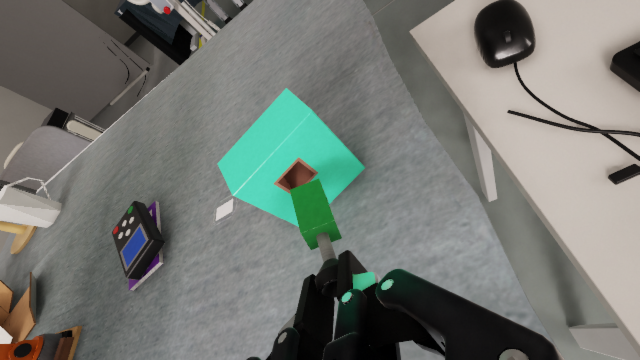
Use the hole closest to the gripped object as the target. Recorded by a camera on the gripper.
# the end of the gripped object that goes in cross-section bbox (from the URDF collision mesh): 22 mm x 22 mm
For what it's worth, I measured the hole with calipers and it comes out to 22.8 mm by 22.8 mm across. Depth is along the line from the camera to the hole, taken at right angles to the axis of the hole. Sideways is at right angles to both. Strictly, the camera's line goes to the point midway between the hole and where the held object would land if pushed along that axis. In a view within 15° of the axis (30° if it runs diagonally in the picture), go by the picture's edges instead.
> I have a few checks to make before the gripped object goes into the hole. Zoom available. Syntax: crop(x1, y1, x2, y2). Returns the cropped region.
crop(240, 90, 420, 270)
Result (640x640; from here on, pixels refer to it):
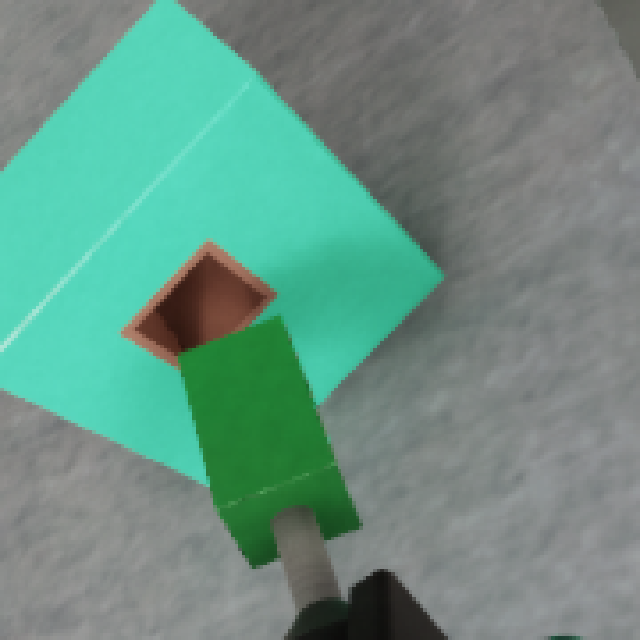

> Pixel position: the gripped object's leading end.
[244, 368]

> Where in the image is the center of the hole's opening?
[202, 313]

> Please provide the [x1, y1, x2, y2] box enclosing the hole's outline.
[133, 252, 265, 368]

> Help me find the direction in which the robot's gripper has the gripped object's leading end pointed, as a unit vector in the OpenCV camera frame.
[-0.25, -0.67, 0.70]

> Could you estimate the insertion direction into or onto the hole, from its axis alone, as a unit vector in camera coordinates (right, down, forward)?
[-0.49, -0.58, 0.65]

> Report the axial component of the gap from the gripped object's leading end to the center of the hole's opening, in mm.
21

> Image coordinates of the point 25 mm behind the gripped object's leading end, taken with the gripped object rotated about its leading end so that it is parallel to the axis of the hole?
[307, 449]

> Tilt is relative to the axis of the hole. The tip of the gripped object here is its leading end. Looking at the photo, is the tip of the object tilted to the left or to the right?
To the right.

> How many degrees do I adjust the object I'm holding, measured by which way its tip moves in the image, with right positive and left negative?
-15°

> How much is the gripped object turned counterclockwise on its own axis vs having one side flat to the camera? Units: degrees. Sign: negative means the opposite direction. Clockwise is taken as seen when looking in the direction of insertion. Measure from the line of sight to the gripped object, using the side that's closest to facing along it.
5

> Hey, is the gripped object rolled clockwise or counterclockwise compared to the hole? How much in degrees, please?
20 degrees clockwise

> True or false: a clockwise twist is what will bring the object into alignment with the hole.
False

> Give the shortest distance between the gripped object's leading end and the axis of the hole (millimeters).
2
